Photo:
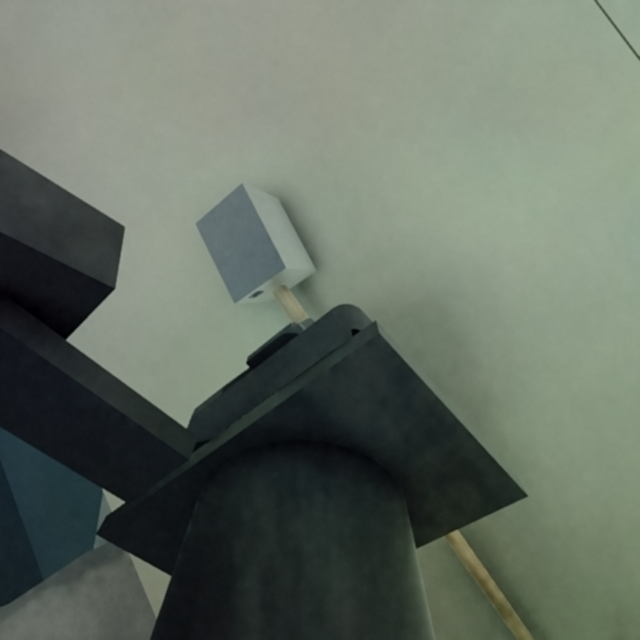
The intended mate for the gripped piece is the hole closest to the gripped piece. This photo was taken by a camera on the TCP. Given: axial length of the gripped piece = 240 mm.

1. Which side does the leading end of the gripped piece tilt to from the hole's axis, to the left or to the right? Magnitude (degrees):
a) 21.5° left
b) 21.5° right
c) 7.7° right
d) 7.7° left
d
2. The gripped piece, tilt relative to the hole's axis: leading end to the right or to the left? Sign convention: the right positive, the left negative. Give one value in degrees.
-7.7
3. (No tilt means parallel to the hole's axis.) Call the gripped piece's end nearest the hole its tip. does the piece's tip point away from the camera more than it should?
yes
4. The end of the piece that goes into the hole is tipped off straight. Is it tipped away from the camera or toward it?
away
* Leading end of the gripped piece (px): (278,288)
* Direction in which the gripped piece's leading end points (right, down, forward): [-0.57, -0.81, 0.15]
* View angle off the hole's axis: 74.5°
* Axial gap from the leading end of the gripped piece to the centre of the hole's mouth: 0.24 cm
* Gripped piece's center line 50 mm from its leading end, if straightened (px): (322,373)
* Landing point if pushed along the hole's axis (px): (276,284)
